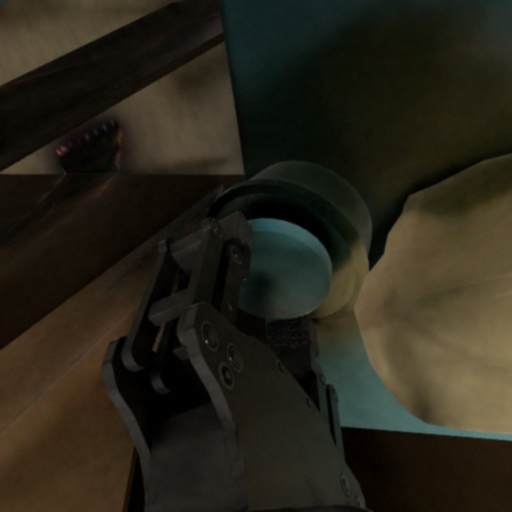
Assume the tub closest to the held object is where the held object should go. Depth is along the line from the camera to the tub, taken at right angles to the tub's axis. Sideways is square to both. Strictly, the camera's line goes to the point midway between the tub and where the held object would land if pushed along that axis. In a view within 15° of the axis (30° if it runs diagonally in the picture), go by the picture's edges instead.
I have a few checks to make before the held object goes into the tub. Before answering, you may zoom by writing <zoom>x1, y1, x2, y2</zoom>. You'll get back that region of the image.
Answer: <zoom>160, 50, 450, 340</zoom>
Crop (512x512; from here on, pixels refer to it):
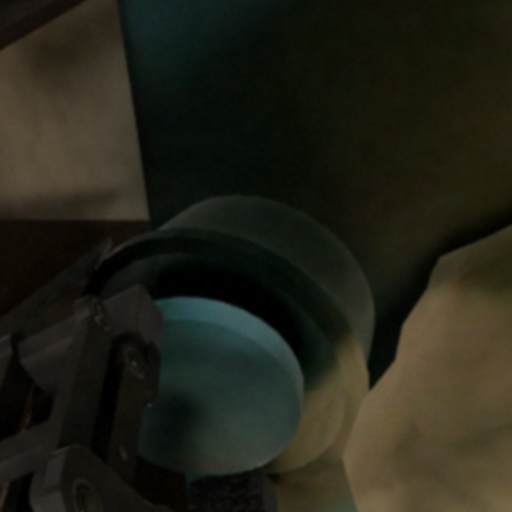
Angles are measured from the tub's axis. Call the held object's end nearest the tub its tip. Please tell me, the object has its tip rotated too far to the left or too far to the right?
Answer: Too far to the left.
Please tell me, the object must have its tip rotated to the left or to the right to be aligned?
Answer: To the right.
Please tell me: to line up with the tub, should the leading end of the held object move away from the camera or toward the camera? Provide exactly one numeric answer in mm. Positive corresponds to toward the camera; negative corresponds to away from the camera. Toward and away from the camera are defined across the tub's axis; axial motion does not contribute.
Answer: -11.1
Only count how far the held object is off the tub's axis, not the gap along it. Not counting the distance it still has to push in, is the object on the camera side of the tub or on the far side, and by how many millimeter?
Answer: On the camera side, 11.1 mm.
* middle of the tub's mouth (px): [212, 371]
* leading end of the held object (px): [201, 374]
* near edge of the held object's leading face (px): [243, 305]
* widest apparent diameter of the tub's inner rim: 276 px
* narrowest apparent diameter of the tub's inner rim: 191 px
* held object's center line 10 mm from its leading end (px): [192, 406]
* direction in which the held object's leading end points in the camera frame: [0.20, -0.65, 0.73]
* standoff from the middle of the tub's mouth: 13.0 mm
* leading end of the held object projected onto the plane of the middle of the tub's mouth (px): [224, 338]
